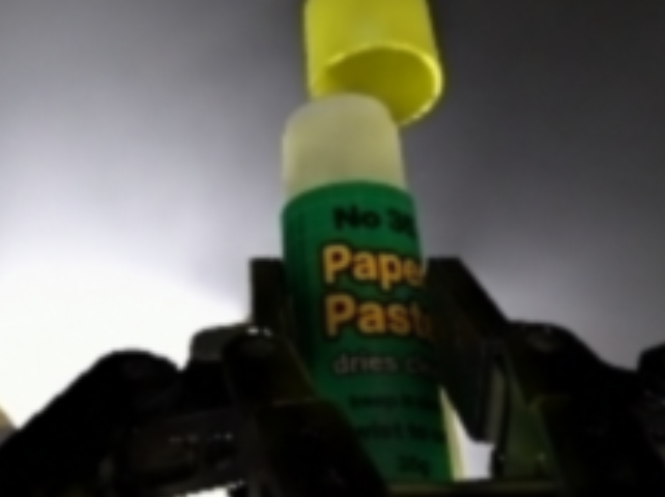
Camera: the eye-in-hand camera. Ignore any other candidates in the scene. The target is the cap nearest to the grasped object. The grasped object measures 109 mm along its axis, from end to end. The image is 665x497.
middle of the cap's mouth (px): (375, 91)
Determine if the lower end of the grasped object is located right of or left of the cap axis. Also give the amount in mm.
10 mm left
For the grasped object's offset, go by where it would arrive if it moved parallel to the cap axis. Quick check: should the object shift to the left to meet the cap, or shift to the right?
It should shift to the right.
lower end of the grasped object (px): (337, 122)
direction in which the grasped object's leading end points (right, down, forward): [-0.02, -0.89, 0.45]
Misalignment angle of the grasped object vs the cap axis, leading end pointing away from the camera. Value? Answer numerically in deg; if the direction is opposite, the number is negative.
-7
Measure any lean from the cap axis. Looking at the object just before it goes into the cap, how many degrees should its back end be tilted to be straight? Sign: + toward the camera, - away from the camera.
+7°
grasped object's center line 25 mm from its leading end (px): (347, 215)
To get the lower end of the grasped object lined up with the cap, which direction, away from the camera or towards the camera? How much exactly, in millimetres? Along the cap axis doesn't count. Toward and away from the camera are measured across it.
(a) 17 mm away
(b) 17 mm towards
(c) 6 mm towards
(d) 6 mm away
c
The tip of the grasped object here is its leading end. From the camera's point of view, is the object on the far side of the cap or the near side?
The far side
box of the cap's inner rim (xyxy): [315, 48, 436, 128]
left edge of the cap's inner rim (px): (315, 99)
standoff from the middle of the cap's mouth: 3 mm
